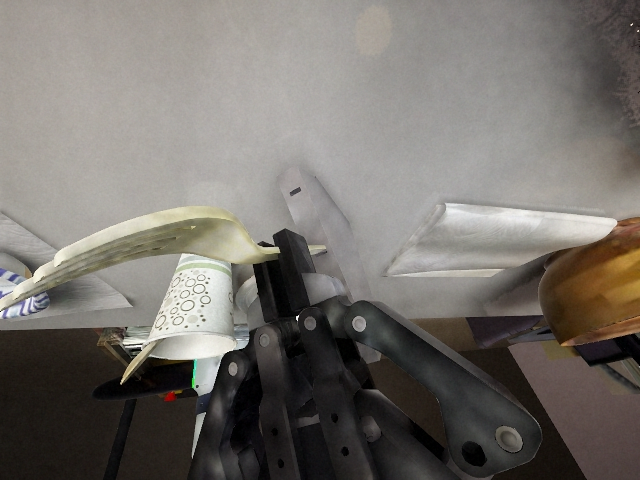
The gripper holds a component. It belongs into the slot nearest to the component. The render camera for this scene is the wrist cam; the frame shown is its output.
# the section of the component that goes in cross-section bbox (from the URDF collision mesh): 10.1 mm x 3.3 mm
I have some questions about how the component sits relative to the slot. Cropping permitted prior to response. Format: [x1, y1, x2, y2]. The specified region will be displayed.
[290, 200, 390, 300]
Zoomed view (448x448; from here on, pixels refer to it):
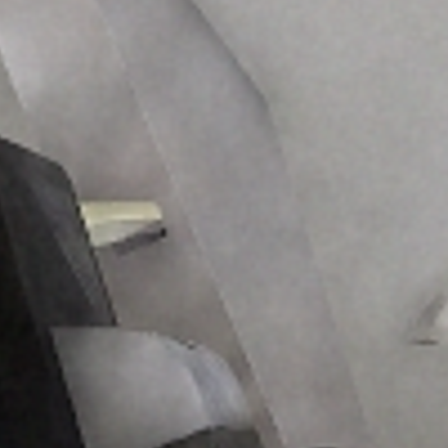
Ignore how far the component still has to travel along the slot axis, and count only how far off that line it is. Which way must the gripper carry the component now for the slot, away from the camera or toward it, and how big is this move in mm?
Away from the camera, 4 mm.
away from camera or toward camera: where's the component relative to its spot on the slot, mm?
toward camera, 4 mm
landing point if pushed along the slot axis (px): [157, 219]
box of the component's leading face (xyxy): [107, 200, 164, 242]
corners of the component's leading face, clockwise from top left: [107, 226], [155, 200], [164, 217], [115, 242]
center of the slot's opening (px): [137, 236]
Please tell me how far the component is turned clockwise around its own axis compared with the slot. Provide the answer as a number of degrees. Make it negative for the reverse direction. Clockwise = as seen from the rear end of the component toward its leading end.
-3
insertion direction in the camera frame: [0.33, 0.00, 0.94]
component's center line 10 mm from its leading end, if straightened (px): [114, 224]
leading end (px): [135, 221]
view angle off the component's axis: 18 deg
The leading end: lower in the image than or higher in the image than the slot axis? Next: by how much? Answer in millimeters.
3 mm higher
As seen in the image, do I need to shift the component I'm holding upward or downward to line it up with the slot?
downward
